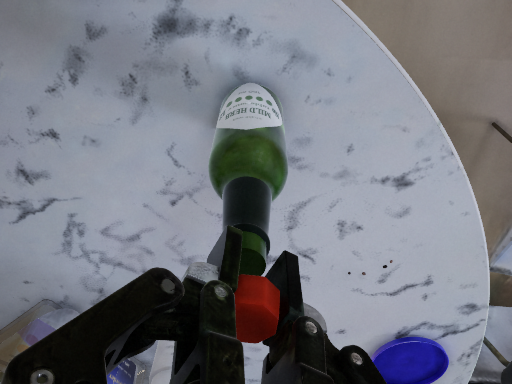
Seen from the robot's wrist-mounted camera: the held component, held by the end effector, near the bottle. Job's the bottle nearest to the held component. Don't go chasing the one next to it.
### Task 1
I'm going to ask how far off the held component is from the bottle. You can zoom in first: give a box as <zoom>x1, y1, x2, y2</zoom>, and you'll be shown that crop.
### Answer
<zoom>190, 210, 320, 340</zoom>
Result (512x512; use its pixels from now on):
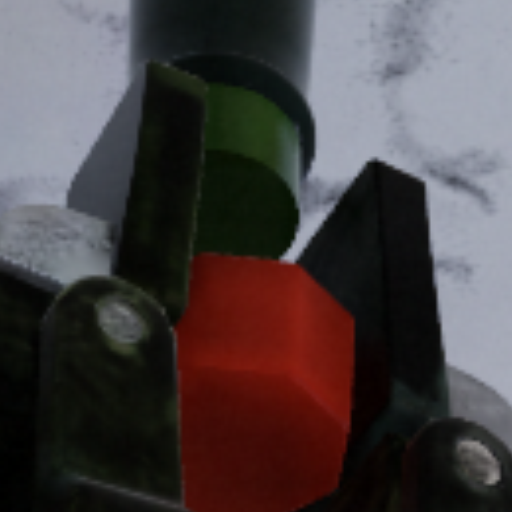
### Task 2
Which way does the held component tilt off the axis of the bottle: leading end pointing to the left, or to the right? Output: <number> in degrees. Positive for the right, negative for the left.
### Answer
1
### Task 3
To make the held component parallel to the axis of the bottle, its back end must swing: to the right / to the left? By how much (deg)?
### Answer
1 degree right
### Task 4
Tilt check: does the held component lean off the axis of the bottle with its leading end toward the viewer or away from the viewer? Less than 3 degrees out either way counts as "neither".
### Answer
neither
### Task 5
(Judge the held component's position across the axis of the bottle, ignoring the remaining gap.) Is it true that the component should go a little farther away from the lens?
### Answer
Yes
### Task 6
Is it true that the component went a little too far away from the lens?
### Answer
No
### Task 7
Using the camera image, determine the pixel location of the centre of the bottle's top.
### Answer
(210,218)
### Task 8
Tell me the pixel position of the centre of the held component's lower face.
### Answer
(235,339)
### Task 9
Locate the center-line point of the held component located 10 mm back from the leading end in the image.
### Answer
(231,414)
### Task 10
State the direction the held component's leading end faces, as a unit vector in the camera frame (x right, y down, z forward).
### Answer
[0.03, -0.53, 0.84]
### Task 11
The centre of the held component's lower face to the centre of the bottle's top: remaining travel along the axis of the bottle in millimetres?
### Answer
20.0 mm
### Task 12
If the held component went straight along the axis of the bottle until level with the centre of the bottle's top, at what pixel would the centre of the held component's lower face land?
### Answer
(239,207)
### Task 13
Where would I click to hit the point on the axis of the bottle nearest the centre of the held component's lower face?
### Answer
(204,351)
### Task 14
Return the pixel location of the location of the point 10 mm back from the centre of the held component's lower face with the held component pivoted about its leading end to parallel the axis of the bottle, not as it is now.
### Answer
(233,415)
